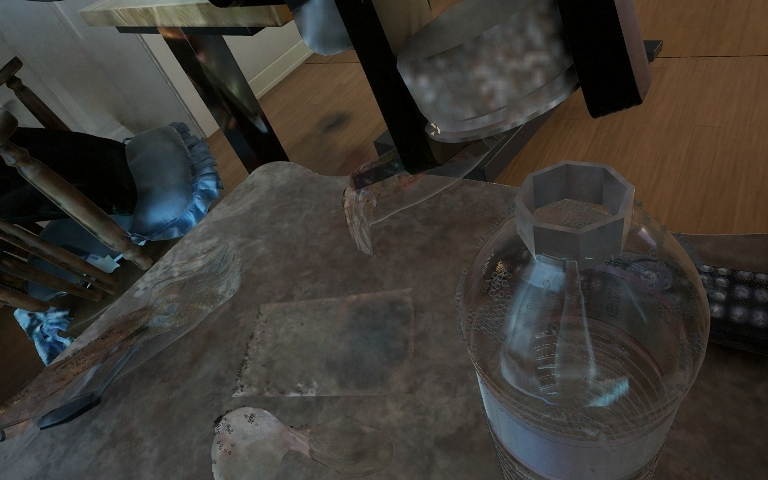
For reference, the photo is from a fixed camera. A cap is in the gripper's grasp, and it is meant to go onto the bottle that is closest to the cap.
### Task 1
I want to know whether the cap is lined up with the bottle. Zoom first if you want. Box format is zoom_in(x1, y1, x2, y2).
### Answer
zoom_in(300, 0, 750, 450)
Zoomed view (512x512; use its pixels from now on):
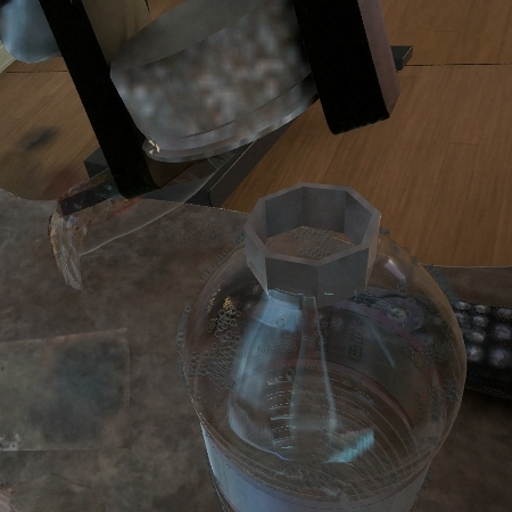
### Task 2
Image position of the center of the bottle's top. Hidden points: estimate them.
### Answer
[309, 220]
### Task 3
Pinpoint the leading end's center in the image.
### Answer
[232, 104]
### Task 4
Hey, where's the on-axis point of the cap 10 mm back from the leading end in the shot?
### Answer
[209, 43]
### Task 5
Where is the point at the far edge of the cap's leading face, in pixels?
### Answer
[237, 67]
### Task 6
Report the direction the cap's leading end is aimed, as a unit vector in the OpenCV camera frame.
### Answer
[0.48, 0.72, 0.51]
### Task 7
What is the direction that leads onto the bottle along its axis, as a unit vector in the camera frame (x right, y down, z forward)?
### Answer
[0.28, 0.69, 0.67]
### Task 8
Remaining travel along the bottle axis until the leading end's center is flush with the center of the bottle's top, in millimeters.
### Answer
30.7 mm
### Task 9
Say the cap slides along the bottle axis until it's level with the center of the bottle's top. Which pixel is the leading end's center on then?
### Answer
[248, 248]
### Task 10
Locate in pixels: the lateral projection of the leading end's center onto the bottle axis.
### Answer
[308, 70]
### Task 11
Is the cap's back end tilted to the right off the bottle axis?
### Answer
No
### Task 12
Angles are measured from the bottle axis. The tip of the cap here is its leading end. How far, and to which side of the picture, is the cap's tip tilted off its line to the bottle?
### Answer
14° to the right
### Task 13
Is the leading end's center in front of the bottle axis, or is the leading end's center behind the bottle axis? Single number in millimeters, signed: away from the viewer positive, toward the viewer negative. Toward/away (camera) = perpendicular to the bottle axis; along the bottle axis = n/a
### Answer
-6.8
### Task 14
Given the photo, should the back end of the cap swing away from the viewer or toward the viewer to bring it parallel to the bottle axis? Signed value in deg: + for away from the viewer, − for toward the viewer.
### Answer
-5
